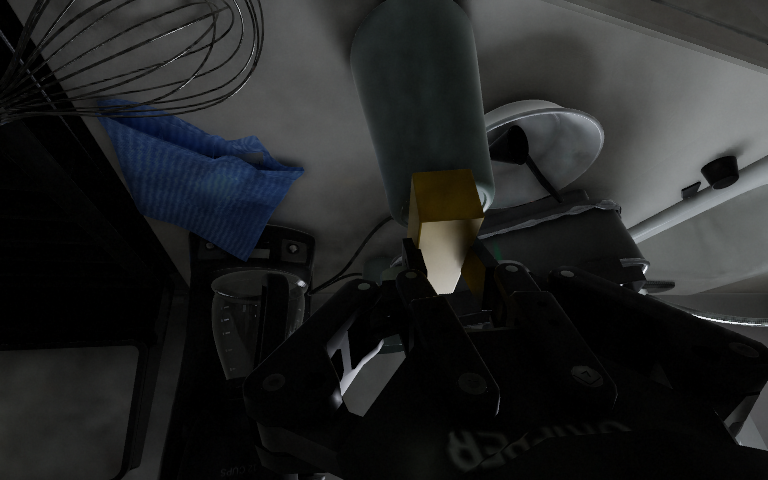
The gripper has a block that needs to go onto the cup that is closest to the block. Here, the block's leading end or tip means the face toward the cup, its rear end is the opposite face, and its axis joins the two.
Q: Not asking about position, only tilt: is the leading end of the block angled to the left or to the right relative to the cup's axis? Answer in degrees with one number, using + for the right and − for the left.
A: -1

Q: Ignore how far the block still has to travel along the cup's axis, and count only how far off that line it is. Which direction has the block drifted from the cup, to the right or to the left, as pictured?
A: It has drifted to the left.

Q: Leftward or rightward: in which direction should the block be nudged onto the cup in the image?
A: Rightward

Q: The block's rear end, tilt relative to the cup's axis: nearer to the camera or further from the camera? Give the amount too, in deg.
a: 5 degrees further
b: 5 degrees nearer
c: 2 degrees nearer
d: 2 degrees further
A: b

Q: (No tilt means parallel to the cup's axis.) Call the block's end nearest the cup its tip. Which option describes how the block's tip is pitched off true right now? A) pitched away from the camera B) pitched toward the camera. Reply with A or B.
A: A

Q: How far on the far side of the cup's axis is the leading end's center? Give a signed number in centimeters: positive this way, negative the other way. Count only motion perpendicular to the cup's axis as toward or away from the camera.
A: 0.08
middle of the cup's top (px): (442, 207)
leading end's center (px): (432, 221)
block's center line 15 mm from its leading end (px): (436, 245)
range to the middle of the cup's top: 18.8 cm
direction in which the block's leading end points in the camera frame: [-0.08, -0.85, 0.52]
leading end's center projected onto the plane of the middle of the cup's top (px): (430, 211)
